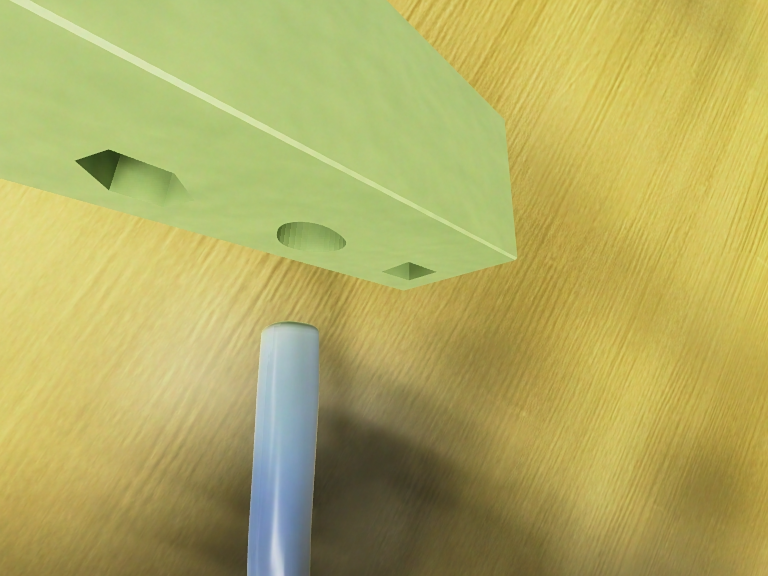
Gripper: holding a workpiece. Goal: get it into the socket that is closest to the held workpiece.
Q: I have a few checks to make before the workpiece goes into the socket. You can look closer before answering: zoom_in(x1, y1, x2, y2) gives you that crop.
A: zoom_in(110, 116, 570, 576)
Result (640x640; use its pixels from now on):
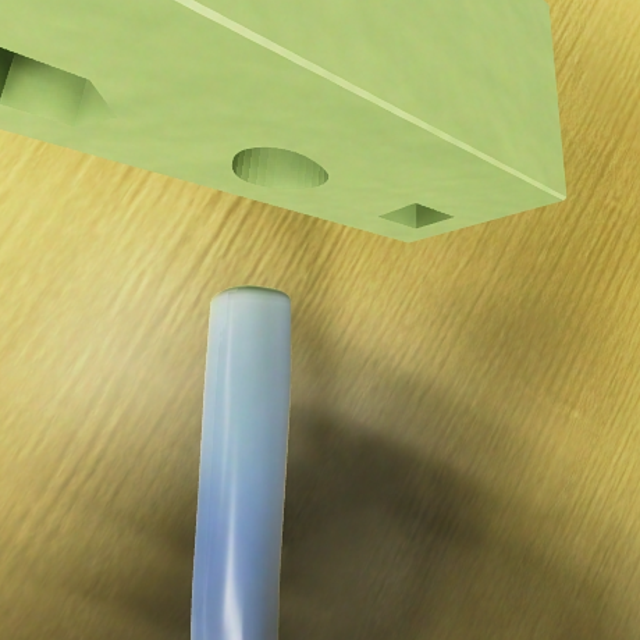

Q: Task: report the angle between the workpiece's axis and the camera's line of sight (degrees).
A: 81.5 degrees

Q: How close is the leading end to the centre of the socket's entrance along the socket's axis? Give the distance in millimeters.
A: 19.5 mm

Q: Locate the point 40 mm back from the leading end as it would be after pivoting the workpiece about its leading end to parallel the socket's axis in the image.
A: [220, 535]

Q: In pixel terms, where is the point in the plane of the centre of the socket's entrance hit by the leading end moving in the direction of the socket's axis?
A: [261, 190]

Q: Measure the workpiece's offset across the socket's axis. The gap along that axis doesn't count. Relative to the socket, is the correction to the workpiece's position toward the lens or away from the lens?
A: Toward the lens

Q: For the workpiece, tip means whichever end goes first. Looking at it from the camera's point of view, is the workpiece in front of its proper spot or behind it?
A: behind

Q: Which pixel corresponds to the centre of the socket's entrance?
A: [279, 171]

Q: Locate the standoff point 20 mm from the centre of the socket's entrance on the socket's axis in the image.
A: [267, 282]

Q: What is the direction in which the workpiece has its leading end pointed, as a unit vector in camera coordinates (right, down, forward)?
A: [-0.04, -0.97, 0.25]

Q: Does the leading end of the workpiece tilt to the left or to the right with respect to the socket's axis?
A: Left

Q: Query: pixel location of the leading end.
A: [250, 287]

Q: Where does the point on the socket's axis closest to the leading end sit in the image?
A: [267, 279]

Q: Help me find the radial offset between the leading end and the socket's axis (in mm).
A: 10.6 mm
